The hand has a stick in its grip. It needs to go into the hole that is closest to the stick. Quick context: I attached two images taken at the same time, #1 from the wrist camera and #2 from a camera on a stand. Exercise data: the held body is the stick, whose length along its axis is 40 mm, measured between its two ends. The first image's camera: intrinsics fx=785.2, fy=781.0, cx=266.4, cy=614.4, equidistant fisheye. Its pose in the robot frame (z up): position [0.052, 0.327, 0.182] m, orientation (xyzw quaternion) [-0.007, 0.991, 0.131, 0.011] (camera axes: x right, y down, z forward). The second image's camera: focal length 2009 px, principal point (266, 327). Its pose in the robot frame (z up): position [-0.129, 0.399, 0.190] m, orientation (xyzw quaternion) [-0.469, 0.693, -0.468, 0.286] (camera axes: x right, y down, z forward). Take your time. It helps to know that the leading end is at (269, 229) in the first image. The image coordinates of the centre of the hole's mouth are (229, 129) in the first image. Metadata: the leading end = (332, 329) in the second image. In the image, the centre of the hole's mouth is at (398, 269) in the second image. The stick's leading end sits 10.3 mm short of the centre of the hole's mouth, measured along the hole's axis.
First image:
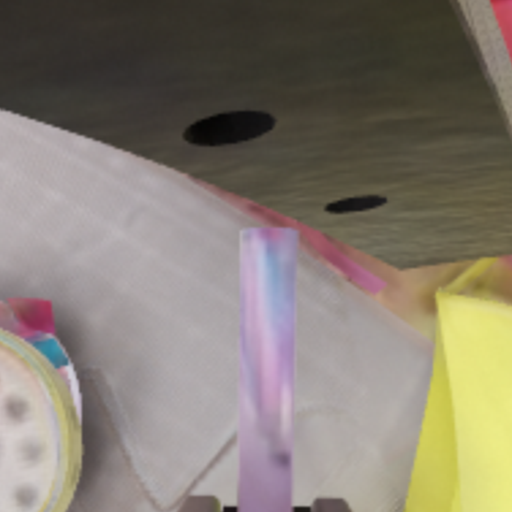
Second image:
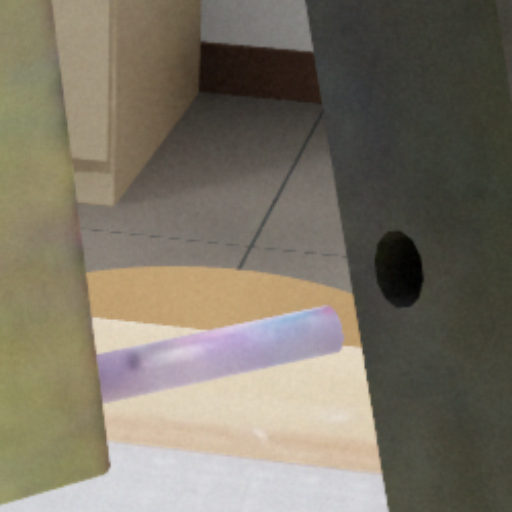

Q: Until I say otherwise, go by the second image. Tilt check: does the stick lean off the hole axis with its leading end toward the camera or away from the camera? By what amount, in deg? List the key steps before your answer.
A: Leading end at (332, 329)
20 mm back along its center line: (164, 366)
If it were straight, that would be at (176, 362)
The difference has a component of 15.4 px away from the camera
At about 4.29 px/mm, that's 15.4 / 4.29 = 3.6 mm
Its tail end leans asin(3.6 / 20) = 10° that way, so its leading end points toward the camera
Final answer: 10 degrees toward
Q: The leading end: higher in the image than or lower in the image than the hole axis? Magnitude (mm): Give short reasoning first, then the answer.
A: Leading end at (332, 329), hole at (398, 269)
Gap along the axis ≈ 10.3 mm
Pushed straight in, it lands at (408, 312)
Its miss has a component of 44.0 px down in the image
Scale that way ≈ 8.79 px/mm
Offset = 44.0 / 8.79 = 5.0 mm
Final answer: 5.0 mm lower
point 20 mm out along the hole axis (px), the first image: (258, 317)
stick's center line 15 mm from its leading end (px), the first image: (267, 371)
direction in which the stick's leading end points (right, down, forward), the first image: [0.01, -0.94, -0.34]
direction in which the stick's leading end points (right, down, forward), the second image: [0.92, -0.20, 0.34]
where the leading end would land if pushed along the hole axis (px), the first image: (255, 139)
